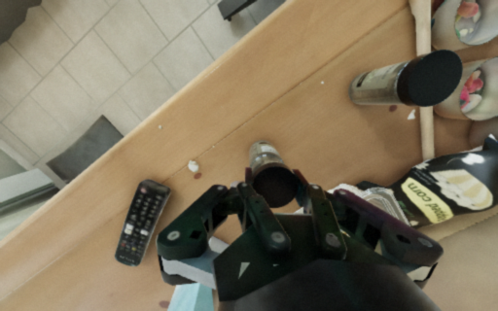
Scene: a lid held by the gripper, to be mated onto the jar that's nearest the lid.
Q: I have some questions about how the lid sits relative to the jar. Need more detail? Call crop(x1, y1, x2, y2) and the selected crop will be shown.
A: crop(220, 120, 320, 220)
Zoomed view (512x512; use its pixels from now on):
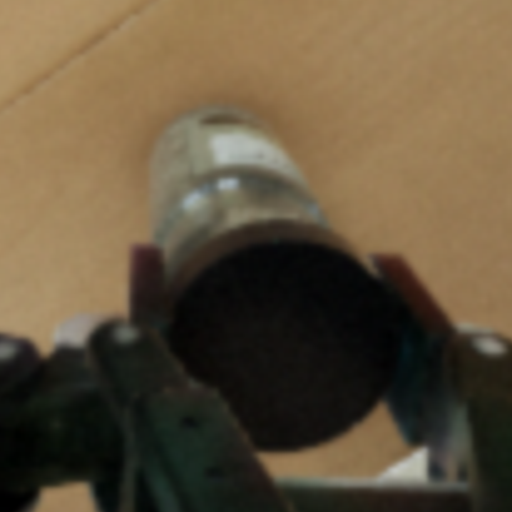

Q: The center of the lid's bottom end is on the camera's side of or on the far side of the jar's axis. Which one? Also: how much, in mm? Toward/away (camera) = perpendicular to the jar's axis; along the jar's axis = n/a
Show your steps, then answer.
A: Leading end at (273, 324), jar at (250, 294)
Gap along the axis ≈ 3.2 mm
Pushed straight on, it lands at (270, 317)
Its miss has a component of 27.0 px away from the camera
Scale that way ≈ 4.68 px/mm
Offset = 27.0 / 4.68 = 5.8 mm
Final answer: far side, 5.8 mm
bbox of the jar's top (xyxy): [158, 206, 343, 376]
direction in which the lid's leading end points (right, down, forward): [-0.01, -0.31, 0.95]
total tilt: 0°
